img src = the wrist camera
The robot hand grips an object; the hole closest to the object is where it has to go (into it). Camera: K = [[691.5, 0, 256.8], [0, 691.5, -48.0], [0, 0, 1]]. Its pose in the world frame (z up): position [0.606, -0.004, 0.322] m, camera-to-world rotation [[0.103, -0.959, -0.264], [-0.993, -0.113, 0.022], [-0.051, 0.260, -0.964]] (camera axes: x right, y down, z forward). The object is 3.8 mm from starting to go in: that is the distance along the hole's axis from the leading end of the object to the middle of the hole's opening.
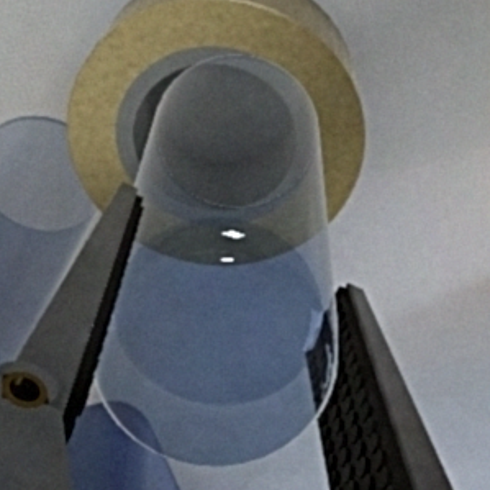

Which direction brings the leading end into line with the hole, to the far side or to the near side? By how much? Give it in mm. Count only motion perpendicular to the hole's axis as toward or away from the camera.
Far side, 7.0 mm
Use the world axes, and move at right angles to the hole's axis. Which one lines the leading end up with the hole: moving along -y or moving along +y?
+y
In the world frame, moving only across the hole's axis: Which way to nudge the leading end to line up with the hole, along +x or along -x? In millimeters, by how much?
-x, 6.4 mm
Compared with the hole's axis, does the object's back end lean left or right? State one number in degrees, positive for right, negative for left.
+1
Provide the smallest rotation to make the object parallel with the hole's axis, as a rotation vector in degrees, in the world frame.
[-2, -7, 0]
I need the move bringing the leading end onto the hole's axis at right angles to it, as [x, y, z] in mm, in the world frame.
[-6.4, 8.4, 0.0]
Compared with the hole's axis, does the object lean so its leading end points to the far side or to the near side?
Far side
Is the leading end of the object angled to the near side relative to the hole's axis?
No
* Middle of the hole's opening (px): (214, 139)
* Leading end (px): (236, 132)
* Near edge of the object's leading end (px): (250, 54)
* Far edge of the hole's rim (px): (201, 209)
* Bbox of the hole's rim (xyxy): [133, 64, 296, 210]
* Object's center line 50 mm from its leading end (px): (229, 197)
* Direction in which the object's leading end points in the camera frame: [0.01, -0.15, 0.99]
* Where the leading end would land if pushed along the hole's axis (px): (237, 127)
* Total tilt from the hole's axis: 7 degrees
